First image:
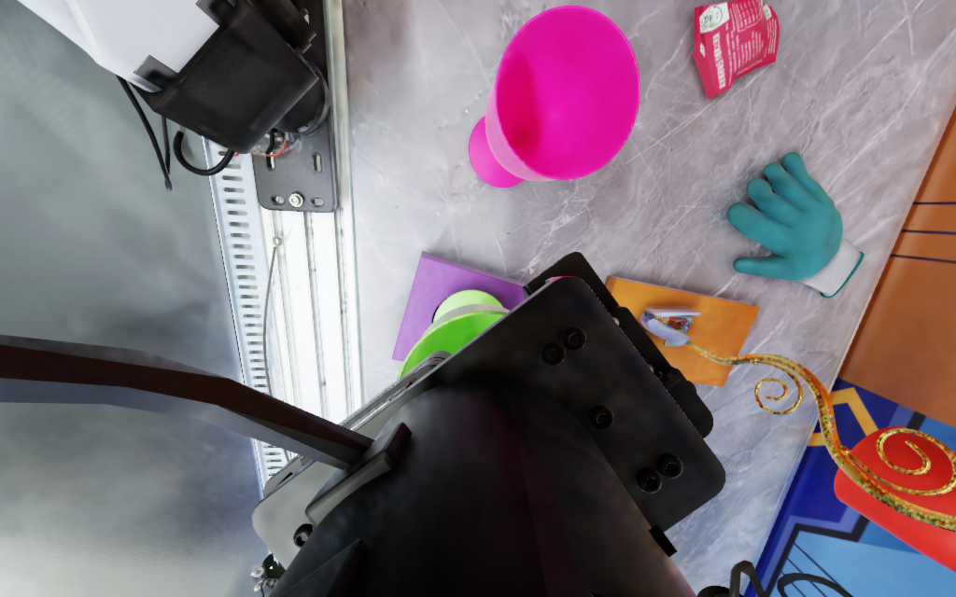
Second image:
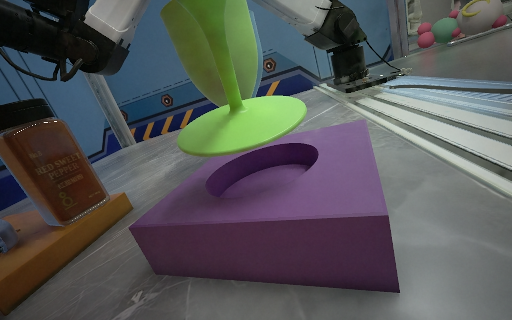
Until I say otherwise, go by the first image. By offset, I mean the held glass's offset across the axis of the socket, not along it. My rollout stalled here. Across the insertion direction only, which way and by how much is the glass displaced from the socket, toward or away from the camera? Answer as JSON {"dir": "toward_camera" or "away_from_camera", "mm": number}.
{"dir": "toward_camera", "mm": 9}
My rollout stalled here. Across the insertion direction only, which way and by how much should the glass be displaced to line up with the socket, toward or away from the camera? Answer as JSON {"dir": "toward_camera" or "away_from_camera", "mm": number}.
{"dir": "away_from_camera", "mm": 9}
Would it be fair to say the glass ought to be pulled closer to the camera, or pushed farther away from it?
pushed
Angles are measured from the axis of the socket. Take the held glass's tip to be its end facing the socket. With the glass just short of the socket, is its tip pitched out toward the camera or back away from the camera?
Back away from the camera
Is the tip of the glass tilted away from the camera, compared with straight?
Yes
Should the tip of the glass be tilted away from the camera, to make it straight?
No
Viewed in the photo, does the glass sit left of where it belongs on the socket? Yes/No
No
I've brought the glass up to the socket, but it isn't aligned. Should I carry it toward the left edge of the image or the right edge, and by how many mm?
The left edge, 4 mm
